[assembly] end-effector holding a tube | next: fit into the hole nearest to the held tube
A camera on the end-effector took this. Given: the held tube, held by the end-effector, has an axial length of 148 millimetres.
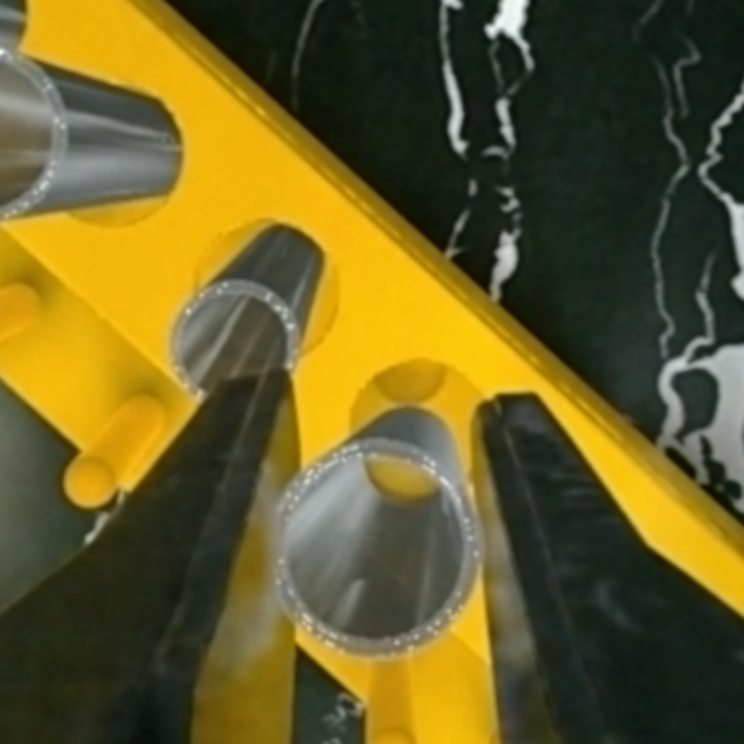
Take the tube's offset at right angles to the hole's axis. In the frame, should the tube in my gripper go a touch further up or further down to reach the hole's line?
up

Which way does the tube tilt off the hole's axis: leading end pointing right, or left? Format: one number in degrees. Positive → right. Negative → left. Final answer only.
2

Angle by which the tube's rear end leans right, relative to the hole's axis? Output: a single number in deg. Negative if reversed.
-2

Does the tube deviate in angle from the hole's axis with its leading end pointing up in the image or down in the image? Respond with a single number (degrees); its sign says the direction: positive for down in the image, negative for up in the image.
7

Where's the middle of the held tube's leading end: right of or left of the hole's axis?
Left

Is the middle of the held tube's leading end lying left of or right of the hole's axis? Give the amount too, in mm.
1.7 mm left

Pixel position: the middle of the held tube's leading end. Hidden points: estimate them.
(408, 454)

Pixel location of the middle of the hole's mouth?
(419, 431)

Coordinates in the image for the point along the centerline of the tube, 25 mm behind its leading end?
(405, 462)

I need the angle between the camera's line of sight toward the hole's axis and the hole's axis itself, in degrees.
9

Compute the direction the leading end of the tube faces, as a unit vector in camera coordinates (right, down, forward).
[-0.01, 0.13, 0.99]

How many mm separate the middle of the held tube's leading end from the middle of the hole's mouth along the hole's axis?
Can't tell exactly from nearly end-on: probably 0 to 11 mm. A side view would help.

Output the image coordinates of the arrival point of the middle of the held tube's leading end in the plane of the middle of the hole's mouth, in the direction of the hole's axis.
(408, 452)
